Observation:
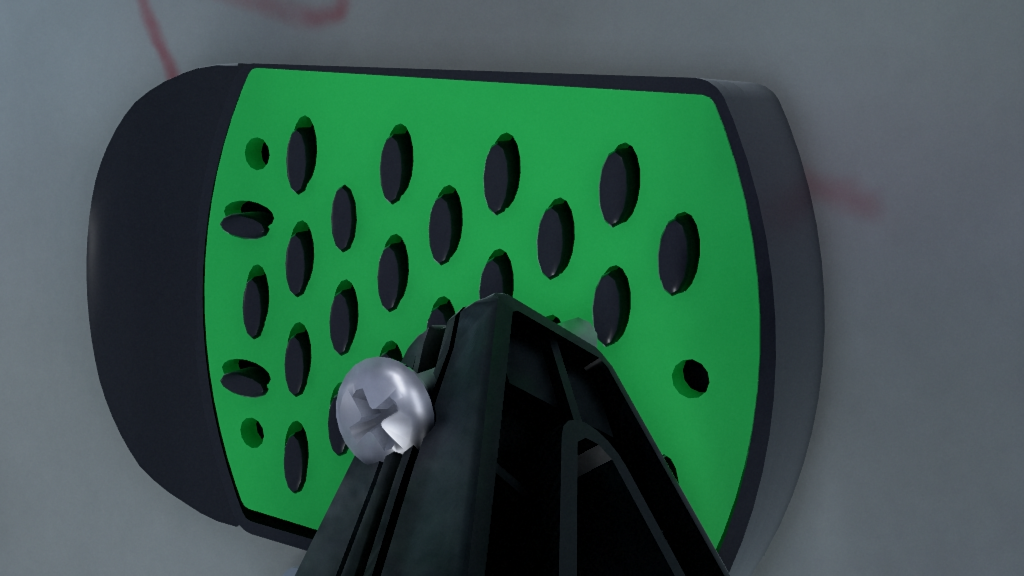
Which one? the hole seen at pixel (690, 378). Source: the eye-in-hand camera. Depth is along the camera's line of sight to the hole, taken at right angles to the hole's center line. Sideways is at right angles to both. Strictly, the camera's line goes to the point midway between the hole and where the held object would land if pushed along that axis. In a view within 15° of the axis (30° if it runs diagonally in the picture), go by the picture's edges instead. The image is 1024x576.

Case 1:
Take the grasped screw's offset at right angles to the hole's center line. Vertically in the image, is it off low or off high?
High
